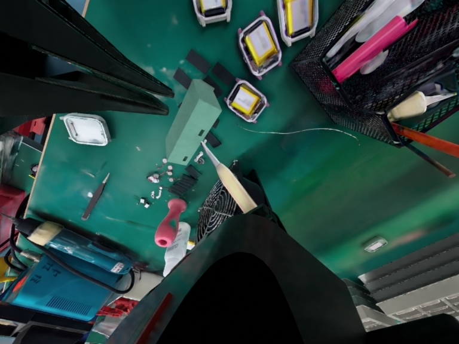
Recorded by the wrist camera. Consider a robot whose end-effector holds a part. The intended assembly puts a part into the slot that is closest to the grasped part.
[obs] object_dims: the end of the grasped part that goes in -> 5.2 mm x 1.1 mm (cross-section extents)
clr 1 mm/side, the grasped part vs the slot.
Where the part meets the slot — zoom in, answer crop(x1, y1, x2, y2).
crop(160, 100, 260, 200)
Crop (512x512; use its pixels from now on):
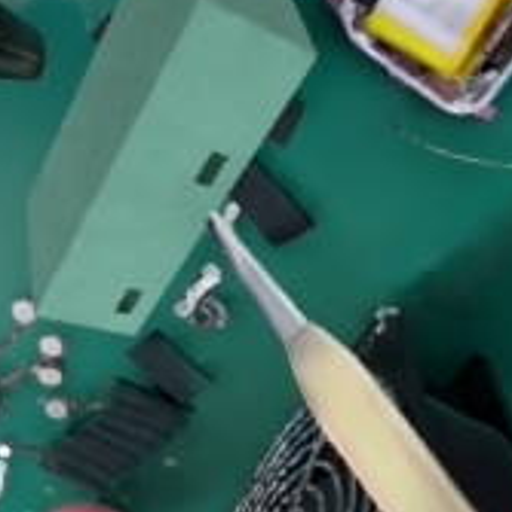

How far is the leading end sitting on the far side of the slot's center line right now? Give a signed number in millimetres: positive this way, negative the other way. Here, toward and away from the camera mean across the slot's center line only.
6.3

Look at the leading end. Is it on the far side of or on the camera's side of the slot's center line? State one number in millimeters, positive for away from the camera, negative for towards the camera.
6.3

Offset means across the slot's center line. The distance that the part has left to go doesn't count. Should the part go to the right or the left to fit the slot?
It should go to the right.

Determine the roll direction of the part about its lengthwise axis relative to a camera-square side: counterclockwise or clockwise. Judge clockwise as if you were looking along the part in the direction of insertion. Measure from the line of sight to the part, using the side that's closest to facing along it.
Counterclockwise

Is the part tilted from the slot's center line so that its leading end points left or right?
Left

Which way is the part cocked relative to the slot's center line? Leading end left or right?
Left

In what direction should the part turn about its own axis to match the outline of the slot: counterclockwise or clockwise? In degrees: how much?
Unclear from this view: probably between 17 deg clockwise and 13 deg counterclockwise. A closer look or another angle would help.

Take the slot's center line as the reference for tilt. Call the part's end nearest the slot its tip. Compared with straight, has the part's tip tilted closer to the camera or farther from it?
Closer to the camera.

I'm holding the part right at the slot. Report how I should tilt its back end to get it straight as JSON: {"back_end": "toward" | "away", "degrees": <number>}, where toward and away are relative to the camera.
{"back_end": "toward", "degrees": 5}
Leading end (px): (210, 216)
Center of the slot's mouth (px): (211, 169)
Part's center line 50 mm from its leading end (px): (365, 426)
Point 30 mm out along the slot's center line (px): (245, 293)
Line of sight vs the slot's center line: 39 deg
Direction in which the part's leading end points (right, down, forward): [-0.54, -0.71, 0.44]
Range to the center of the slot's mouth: 14.2 cm
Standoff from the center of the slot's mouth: 4.6 mm
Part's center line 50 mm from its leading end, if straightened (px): (271, 452)
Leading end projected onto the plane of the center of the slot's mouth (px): (205, 199)
